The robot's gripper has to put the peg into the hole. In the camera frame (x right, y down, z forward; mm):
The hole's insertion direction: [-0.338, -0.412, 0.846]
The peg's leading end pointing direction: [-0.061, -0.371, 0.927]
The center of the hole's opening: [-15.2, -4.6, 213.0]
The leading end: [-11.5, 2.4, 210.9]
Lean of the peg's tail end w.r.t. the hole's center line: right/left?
Left
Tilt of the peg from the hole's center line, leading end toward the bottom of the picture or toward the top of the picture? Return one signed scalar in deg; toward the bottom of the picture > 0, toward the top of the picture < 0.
4
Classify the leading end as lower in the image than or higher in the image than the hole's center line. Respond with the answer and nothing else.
Lower
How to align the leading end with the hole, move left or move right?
Left
